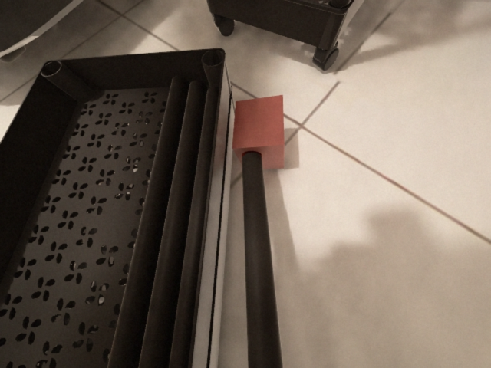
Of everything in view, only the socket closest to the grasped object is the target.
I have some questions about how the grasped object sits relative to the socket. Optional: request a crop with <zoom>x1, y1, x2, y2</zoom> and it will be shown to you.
<zoom>220, 140, 320, 240</zoom>
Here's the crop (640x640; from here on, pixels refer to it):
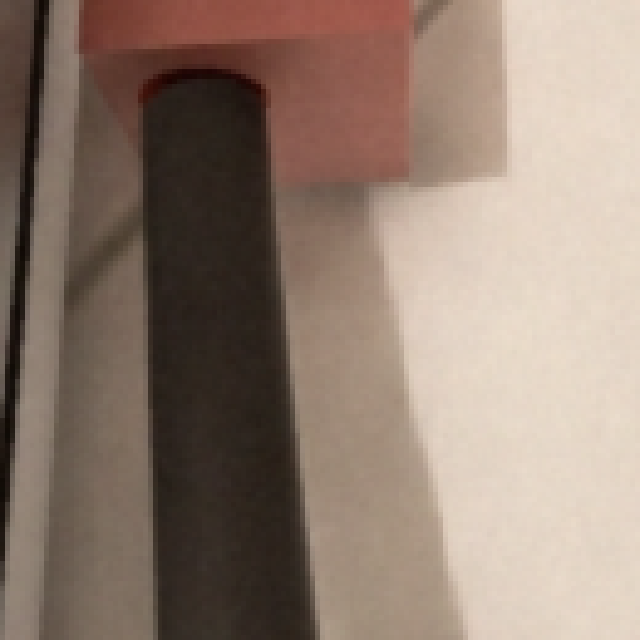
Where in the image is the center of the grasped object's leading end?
[203, 118]
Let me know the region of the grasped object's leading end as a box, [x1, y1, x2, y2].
[140, 76, 267, 155]
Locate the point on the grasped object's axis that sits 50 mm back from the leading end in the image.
[224, 439]
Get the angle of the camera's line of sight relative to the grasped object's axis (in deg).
52°
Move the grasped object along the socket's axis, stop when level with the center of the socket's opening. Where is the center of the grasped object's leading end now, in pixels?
[204, 85]
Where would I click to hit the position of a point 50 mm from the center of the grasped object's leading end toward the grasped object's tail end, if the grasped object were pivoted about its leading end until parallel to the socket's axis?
[191, 458]
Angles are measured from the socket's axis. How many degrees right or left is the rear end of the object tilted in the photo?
5° right.
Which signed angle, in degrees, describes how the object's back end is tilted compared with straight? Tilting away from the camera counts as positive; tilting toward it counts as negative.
-12°
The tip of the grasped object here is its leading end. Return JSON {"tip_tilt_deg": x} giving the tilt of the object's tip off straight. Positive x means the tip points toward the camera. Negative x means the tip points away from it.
{"tip_tilt_deg": -12}
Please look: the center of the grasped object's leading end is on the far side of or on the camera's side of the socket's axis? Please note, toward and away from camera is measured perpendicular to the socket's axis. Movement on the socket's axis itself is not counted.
camera's side
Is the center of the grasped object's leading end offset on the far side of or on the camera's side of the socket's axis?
camera's side
